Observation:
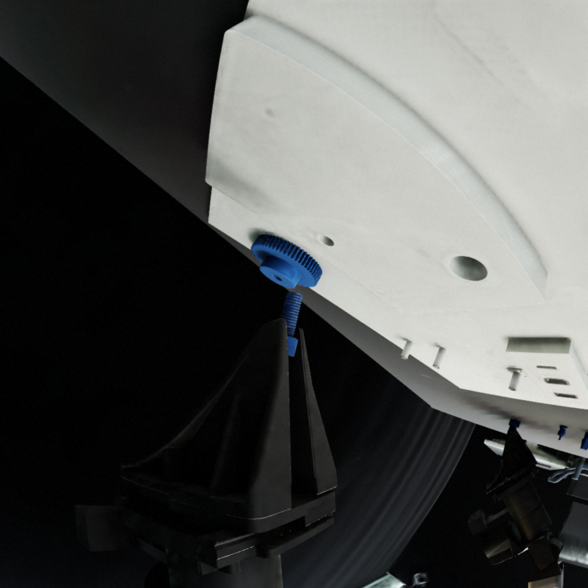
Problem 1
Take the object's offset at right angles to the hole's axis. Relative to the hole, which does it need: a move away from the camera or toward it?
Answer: away

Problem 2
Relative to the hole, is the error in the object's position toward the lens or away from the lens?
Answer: Toward the lens

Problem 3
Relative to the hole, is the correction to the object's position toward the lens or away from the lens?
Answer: Away from the lens

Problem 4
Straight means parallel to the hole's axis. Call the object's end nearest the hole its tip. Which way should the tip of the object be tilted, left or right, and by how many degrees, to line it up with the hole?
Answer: Right, 15.5 degrees
